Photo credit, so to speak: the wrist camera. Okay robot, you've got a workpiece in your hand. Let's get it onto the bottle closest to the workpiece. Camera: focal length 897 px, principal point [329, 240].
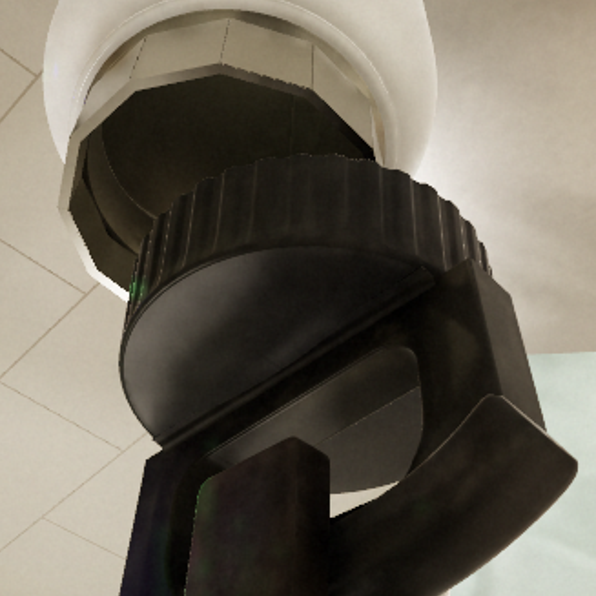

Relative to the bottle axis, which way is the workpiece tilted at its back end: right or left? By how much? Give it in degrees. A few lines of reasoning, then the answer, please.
Leading end at [313, 297]
30 mm back along its center line: [313, 423]
If it were straight, that would be at [311, 414]
The difference has a component of 2.5 px right
At about 5.96 px/mm, that's 2.5 / 5.96 = 0.4 mm
Its back end leans asin(0.4 / 30) = 1° that way, so its leading end points left
Answer: 1 deg right

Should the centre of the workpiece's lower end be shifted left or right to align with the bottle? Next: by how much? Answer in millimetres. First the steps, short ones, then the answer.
Leading end at [313, 297], bottle at [223, 214]
Gap along the axis ≈ 7.0 mm
Pushed straight on, it lands at [314, 275]
Its miss has a component of 95.2 px right
Scale that way ≈ 5.14 px/mm
Offset = 95.2 / 5.14 = 18.5 mm
Answer: 18.5 mm left

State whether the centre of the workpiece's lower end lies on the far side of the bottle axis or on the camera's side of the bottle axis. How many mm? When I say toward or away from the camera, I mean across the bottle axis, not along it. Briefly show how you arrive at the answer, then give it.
Leading end at [313, 297], bottle at [223, 214]
Gap along the axis ≈ 7.0 mm
Pushed straight on, it lands at [314, 275]
Its miss has a component of 52.9 px away from the camera
Scale that way ≈ 4.09 px/mm
Offset = 52.9 / 4.09 = 12.9 mm
Answer: 12.9 mm to the far side

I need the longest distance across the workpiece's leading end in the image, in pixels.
359

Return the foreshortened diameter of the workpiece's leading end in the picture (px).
259

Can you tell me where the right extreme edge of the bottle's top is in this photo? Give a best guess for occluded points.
[387, 228]

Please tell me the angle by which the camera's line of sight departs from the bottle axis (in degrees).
35

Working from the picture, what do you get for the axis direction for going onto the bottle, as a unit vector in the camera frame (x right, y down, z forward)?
[0.00, -0.60, 0.80]

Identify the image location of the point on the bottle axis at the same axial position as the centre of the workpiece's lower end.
[220, 236]

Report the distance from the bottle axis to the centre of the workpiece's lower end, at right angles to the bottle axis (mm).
22.6
